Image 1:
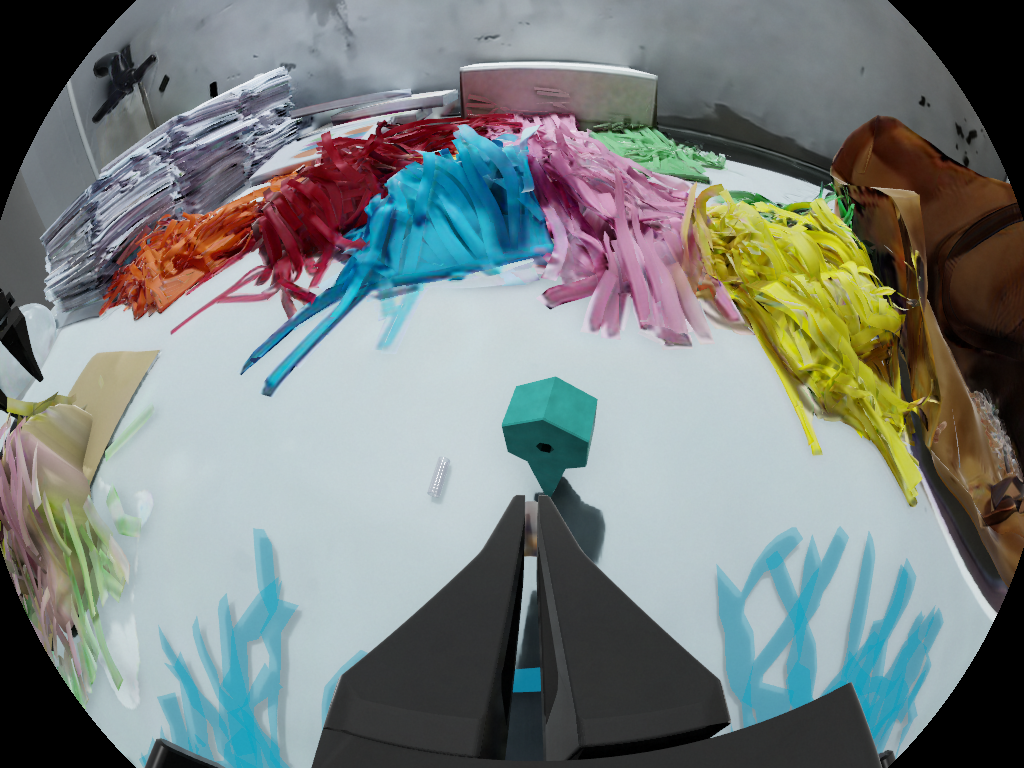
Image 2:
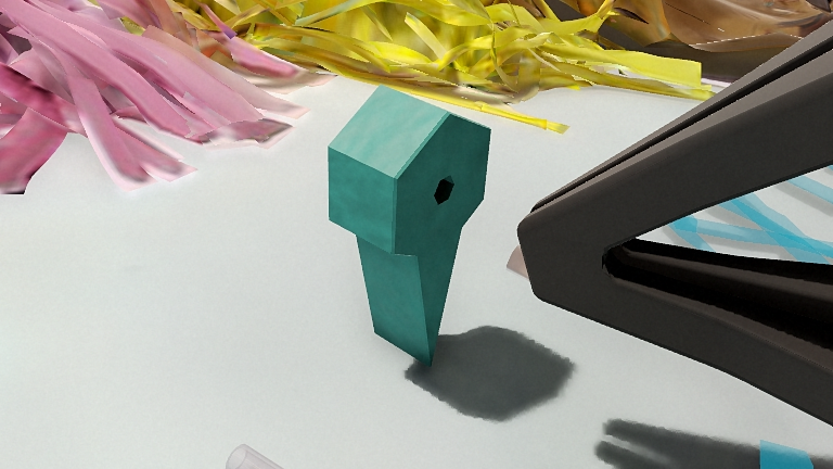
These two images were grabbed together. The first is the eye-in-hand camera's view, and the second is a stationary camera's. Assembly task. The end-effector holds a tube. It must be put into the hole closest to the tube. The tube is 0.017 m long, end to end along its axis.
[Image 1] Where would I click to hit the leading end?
[531, 502]
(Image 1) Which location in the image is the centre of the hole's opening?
[545, 447]
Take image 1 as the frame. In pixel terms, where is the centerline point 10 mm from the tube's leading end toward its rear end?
[530, 534]
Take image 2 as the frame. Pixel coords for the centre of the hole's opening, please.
[444, 190]
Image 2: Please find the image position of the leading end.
[511, 257]
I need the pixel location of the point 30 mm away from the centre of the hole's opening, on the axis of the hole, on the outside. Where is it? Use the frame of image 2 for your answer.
[586, 256]
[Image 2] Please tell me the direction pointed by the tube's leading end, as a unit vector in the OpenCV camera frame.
[-0.86, -0.44, 0.25]
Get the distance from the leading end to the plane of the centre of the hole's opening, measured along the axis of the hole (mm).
16
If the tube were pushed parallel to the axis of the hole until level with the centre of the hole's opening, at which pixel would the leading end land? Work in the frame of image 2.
[440, 221]
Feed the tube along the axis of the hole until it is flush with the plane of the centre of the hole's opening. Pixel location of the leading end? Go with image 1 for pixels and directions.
[544, 458]
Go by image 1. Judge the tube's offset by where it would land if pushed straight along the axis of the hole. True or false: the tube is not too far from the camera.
False
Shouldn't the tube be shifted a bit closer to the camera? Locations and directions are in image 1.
Yes
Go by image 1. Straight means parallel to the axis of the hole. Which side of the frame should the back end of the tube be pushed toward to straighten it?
Left
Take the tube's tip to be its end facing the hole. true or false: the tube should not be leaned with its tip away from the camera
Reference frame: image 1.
false
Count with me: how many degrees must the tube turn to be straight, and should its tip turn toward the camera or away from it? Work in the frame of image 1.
9 degrees, away from the camera.
